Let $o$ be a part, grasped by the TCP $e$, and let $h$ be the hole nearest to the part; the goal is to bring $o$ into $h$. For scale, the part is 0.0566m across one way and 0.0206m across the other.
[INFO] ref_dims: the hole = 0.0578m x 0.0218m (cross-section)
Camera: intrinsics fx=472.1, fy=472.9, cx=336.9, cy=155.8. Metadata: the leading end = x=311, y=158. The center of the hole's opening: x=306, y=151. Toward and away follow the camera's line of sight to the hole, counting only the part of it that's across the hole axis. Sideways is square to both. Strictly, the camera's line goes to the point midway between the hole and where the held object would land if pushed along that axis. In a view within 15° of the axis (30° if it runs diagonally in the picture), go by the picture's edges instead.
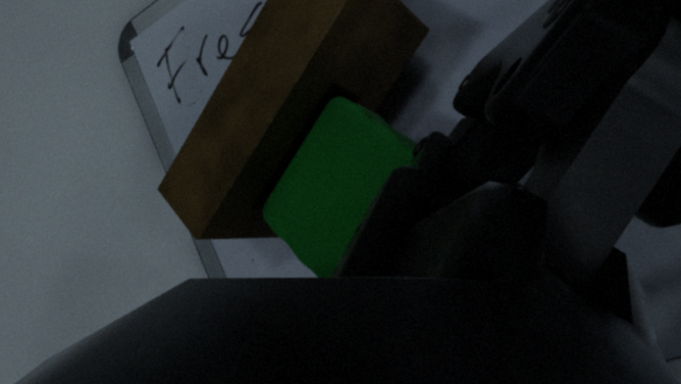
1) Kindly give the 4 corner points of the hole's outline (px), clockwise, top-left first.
x=331, y=82, x=361, y=96, x=286, y=210, x=251, y=208

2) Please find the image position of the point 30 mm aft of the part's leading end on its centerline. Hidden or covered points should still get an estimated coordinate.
x=361, y=204

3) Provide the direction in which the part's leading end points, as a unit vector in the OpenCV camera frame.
[-0.63, -0.55, 0.55]

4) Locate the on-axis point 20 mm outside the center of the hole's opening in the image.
x=340, y=182

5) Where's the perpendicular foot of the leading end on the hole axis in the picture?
x=311, y=156

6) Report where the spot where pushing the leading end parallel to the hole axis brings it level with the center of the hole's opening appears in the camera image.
x=305, y=153

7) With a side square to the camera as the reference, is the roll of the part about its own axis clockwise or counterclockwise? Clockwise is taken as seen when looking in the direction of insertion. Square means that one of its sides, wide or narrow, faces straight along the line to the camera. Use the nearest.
Counterclockwise

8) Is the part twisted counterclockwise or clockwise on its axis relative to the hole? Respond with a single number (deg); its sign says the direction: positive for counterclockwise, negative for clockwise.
0

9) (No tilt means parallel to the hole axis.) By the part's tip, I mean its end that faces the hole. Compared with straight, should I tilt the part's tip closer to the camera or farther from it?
Closer to the camera.

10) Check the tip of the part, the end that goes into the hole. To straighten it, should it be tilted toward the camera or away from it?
Toward the camera

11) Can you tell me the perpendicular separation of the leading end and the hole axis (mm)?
0.6 mm
